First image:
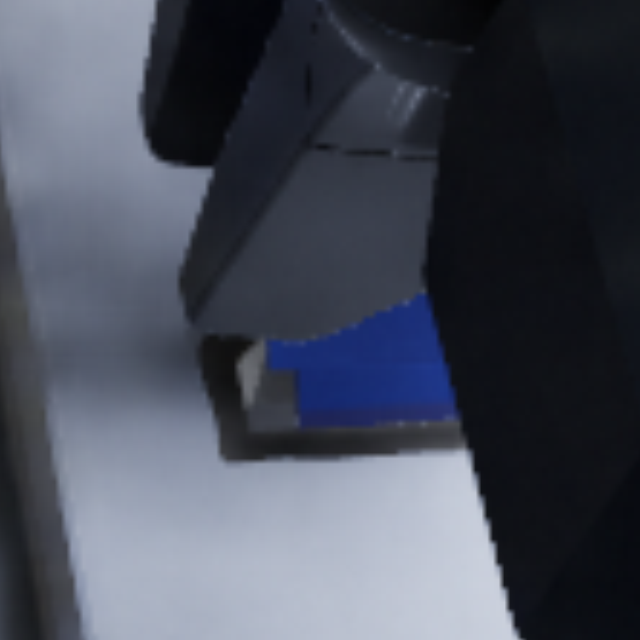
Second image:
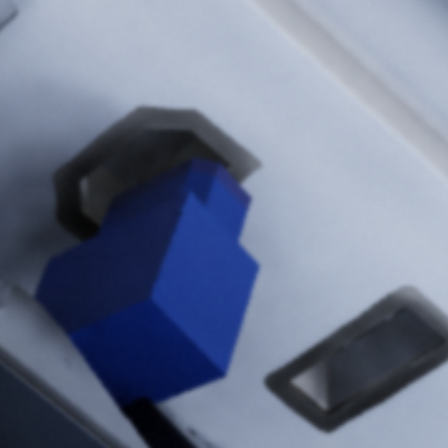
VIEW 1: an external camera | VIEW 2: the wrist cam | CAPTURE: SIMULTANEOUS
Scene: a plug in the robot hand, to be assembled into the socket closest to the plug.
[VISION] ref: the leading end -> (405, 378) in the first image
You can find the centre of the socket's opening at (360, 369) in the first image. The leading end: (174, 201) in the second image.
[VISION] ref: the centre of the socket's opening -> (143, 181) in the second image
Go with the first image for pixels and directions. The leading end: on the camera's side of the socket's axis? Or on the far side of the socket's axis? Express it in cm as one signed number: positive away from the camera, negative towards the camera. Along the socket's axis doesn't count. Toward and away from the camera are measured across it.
-0.2

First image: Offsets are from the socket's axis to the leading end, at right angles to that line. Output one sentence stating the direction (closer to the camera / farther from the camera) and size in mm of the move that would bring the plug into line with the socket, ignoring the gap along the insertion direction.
Move it 2 mm farther from the camera.

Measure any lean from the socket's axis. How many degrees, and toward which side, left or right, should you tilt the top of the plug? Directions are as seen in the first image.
9.7 degrees, right

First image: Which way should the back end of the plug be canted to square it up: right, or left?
It should be canted right.
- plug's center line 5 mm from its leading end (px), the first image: (405, 338)
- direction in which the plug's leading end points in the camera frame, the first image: [-0.01, 0.65, 0.76]
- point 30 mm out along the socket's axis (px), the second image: (113, 358)
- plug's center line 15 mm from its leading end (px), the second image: (141, 292)
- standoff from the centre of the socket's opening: 0.3 cm
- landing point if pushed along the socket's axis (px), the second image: (176, 185)
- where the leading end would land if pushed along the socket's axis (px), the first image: (398, 400)

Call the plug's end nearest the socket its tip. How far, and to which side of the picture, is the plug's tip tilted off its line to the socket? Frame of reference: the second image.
7.9° to the right

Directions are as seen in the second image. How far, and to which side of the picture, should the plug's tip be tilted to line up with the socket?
7.9° to the left
